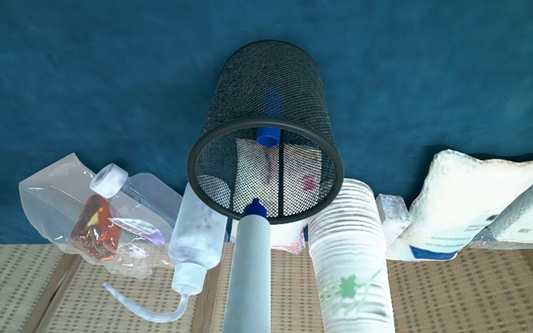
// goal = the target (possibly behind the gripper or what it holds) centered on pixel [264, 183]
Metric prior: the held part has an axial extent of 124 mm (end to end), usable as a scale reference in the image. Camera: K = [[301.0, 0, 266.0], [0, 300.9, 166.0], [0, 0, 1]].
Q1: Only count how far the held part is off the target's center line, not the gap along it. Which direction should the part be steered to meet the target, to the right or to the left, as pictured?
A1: It should be steered to the right.

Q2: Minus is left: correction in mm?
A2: 4.2 mm

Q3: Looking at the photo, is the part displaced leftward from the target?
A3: Yes

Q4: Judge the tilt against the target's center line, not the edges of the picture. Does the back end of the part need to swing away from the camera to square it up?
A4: Yes

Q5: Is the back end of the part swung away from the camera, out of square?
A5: No

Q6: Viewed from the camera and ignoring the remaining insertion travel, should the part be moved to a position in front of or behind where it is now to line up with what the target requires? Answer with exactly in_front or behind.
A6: in_front

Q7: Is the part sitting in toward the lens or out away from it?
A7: out
